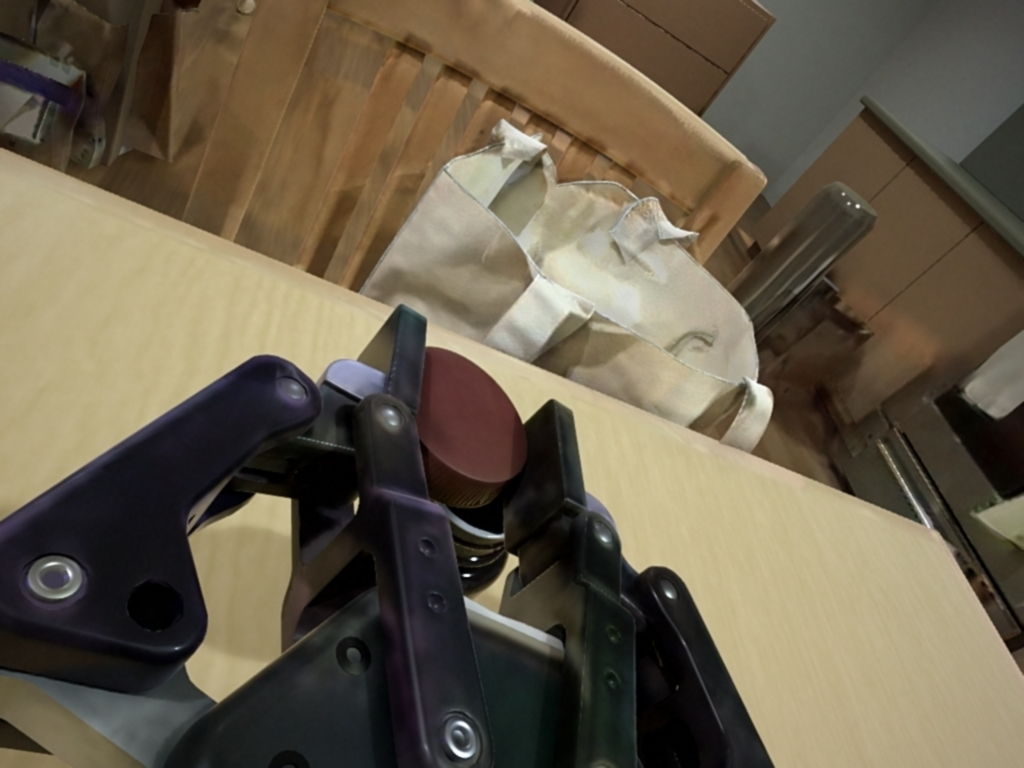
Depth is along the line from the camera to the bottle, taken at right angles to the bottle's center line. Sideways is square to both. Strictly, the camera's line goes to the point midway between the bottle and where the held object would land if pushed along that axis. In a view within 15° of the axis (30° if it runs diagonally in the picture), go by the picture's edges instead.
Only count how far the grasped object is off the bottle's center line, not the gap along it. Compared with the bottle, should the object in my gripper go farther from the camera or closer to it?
It should go farther from the camera.

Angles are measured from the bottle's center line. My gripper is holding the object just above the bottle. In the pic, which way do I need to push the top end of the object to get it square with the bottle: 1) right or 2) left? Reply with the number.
2

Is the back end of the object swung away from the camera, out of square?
Yes

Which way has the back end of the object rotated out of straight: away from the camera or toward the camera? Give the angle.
Away from the camera, 4°

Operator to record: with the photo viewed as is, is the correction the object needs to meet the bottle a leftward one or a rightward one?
Rightward

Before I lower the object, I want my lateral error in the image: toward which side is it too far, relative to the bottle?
The left.
